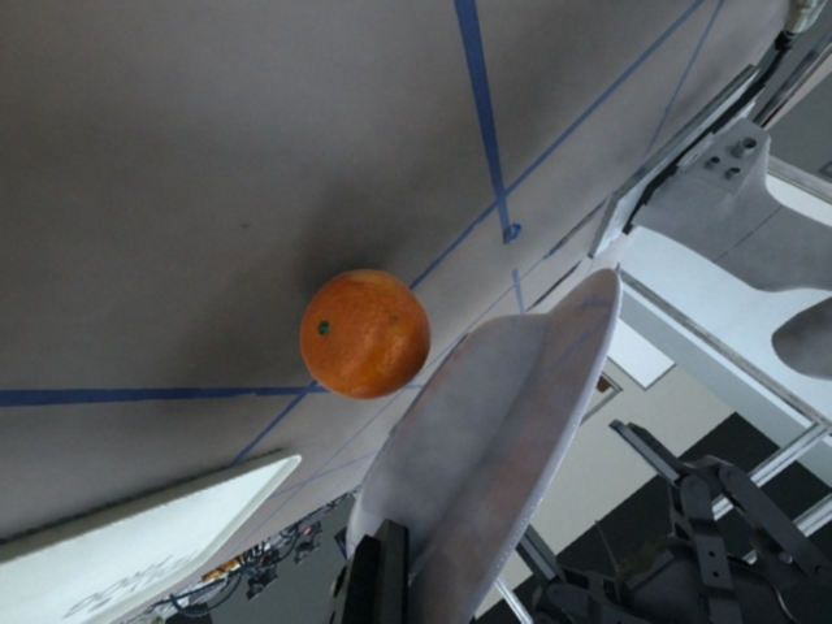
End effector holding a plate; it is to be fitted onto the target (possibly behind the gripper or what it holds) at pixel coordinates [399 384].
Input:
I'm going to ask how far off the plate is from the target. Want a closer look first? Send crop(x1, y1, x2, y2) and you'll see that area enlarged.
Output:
crop(290, 300, 530, 540)
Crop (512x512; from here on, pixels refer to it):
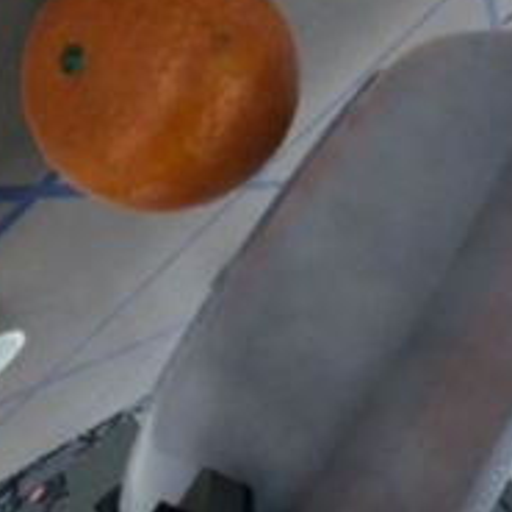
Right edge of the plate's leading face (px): (380, 76)
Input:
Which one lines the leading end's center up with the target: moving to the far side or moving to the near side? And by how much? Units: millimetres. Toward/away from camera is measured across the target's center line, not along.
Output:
Hard to tell from this view: probably between 9 mm to the near side and 4 mm to the far side. I'd look again from closer, or from another side.
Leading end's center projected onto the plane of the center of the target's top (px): (232, 179)
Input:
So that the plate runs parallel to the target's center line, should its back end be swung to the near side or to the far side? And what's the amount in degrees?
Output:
Near side, 5.4 degrees
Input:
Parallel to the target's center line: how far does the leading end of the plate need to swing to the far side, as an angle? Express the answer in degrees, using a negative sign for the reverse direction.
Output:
5.4
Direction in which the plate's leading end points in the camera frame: [-0.81, -0.54, 0.24]
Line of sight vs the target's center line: 75.1 degrees
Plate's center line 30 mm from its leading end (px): (369, 307)
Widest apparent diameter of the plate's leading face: 429 px
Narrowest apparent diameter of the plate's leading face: 30 px
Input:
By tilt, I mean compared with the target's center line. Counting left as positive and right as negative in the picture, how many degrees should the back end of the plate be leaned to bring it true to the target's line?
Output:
15.4°
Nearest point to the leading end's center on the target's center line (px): (273, 232)
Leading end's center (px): (272, 233)
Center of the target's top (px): (232, 179)
